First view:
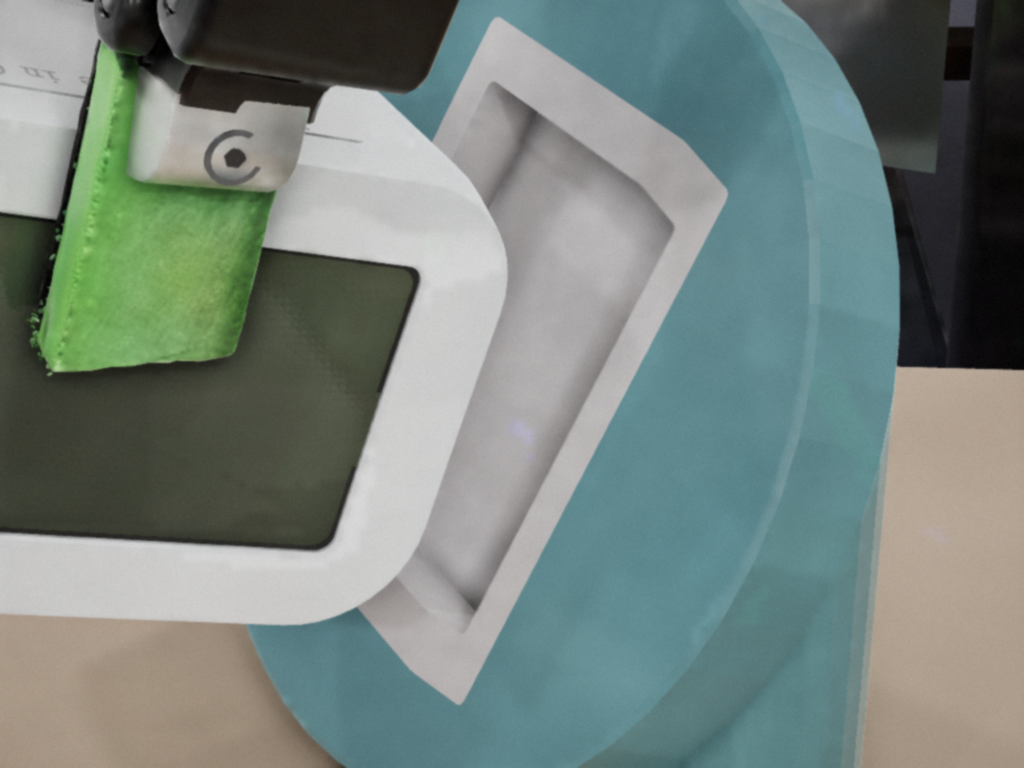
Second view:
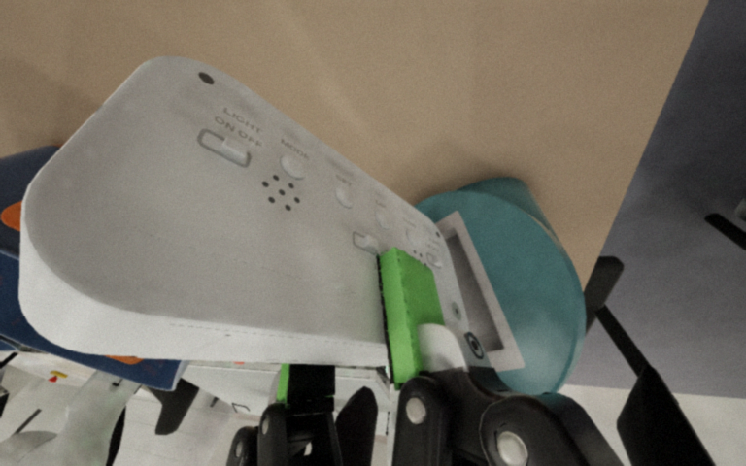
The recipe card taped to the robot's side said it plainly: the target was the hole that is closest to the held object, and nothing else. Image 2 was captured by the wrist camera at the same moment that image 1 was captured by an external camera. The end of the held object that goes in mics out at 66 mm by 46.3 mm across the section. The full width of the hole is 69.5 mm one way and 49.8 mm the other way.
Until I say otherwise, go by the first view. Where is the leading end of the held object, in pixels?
(407, 346)

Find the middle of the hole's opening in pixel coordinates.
(475, 352)

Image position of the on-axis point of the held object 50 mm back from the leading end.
(70, 308)

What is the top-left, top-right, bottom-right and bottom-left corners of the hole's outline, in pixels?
(491, 75), (681, 215), (459, 646), (300, 471)

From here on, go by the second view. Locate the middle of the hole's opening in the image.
(440, 295)

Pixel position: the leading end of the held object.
(423, 295)

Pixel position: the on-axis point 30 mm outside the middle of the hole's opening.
(407, 295)

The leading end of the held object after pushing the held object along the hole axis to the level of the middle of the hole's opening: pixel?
(437, 295)

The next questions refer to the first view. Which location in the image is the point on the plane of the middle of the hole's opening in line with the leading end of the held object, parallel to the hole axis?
(479, 364)

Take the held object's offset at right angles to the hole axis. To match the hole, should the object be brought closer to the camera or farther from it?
Farther

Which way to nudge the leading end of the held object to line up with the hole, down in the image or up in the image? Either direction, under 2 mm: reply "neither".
neither

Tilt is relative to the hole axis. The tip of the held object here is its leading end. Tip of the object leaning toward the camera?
Yes

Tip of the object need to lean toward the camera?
No

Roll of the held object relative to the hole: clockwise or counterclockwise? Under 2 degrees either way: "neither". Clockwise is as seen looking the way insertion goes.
neither

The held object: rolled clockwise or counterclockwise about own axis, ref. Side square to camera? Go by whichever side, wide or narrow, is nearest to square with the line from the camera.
clockwise

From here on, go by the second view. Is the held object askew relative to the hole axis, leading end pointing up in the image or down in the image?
down

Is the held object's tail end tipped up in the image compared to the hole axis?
yes

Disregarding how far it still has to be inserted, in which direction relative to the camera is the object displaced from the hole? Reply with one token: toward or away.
away
